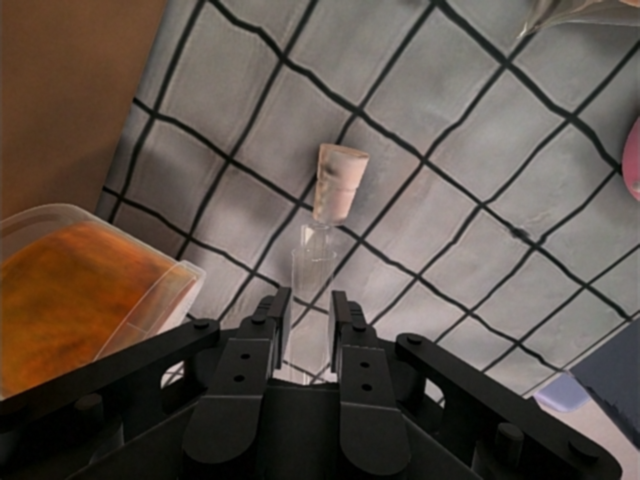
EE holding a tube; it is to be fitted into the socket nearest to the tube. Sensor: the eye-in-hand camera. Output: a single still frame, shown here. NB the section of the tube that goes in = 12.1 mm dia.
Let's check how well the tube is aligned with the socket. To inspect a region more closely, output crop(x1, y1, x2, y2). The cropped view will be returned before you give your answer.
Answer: crop(220, 190, 360, 330)
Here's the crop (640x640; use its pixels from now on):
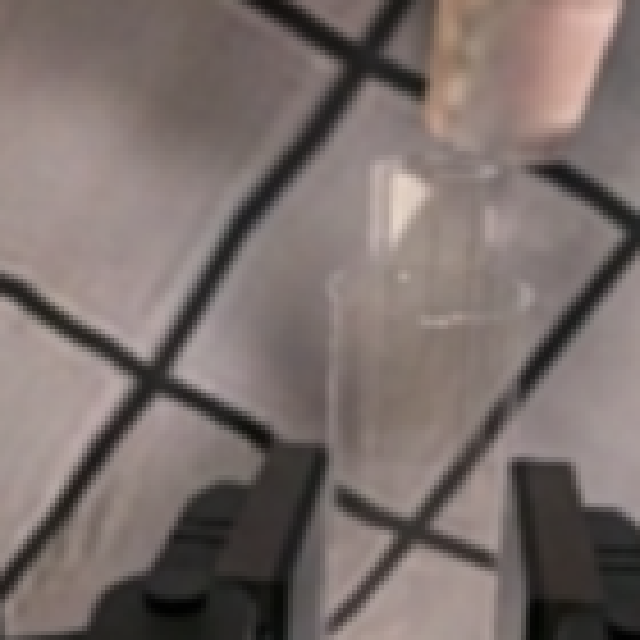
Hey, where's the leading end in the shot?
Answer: (437, 167)
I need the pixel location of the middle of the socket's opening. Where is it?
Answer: (495, 135)
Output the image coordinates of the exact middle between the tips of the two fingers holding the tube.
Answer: (413, 562)
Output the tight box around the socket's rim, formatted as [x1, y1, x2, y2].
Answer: [430, 110, 559, 162]
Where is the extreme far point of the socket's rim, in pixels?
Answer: (499, 114)
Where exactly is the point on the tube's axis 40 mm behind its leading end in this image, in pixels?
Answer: (415, 540)
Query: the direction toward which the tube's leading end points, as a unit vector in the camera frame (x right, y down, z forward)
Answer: [0.06, -0.98, -0.21]
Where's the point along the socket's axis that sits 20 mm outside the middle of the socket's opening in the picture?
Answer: (453, 309)
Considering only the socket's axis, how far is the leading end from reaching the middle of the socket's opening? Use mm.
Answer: 3.7 mm
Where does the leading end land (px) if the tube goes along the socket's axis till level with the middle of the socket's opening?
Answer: (445, 133)
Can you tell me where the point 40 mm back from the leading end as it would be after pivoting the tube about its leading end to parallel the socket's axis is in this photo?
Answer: (363, 496)
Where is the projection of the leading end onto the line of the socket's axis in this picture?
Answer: (487, 168)
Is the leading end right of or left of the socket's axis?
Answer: Left
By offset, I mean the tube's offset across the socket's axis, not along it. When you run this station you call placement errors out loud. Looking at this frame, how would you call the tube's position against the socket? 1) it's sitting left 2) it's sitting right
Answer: 1
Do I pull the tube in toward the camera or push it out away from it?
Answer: Push it out away from the camera, 2.8 mm.
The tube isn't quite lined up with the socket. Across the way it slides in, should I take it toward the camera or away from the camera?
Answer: away
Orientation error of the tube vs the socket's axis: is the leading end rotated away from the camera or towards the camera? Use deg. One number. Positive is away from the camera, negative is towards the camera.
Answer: +11
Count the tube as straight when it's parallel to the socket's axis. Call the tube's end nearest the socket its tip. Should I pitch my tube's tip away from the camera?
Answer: No.
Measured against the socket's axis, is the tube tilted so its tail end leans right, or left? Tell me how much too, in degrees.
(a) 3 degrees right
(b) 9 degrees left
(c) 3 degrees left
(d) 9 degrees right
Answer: d
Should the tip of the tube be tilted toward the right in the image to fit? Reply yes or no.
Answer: yes
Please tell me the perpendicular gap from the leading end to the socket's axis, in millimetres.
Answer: 5.7 mm
